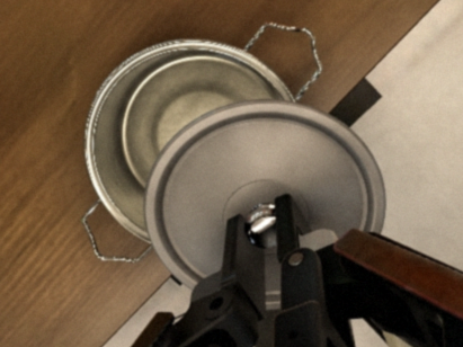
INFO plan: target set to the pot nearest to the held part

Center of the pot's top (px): (197, 153)
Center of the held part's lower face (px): (264, 207)
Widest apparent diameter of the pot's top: 226 px
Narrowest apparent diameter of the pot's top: 214 px
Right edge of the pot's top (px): (307, 167)
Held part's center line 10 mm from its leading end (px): (264, 220)
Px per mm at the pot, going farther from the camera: 2.2
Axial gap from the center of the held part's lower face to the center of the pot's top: 22 mm
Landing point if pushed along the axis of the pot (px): (262, 189)
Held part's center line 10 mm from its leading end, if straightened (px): (264, 217)
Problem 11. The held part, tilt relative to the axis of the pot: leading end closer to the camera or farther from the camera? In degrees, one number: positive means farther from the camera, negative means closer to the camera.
-8.9
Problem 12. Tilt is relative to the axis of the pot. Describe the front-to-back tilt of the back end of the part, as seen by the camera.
Leaning away from the camera
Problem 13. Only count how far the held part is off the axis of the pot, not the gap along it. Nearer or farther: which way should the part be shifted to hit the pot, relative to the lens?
Nearer
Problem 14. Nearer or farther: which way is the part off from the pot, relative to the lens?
Farther
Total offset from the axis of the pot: 34 mm
